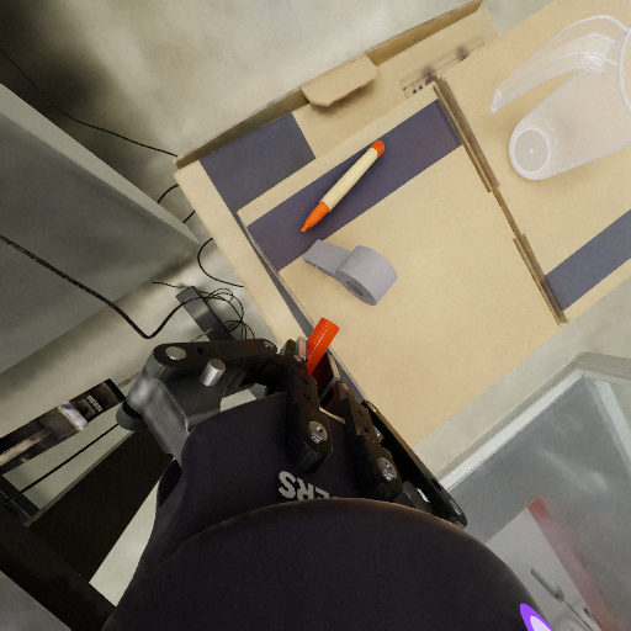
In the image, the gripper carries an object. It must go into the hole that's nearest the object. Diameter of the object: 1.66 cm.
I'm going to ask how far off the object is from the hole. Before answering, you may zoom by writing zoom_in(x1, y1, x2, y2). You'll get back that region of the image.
zoom_in(250, 240, 390, 380)
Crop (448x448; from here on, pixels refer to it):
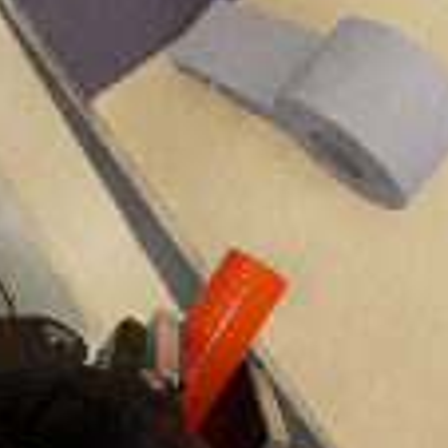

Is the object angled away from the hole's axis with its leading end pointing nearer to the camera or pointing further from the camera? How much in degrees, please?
Further, 2°

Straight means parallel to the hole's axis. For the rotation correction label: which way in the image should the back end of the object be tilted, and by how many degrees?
Left, 9°

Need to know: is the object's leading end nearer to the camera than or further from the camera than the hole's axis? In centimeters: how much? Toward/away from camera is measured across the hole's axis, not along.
Unclear from this view: somewhere between 0.60 cm nearer and 1.00 cm further. I'd look again from closer, or from another side.
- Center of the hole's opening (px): (336, 155)
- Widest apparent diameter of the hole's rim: 74 px
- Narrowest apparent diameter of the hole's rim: 19 px
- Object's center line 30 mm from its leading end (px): (192, 372)
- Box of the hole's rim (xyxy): [307, 130, 365, 180]
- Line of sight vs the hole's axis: 75°
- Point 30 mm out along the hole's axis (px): (256, 248)
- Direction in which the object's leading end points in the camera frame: [0.53, -0.84, 0.09]
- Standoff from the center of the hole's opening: 3.28 cm
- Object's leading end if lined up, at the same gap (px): (249, 256)
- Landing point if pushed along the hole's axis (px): (347, 162)
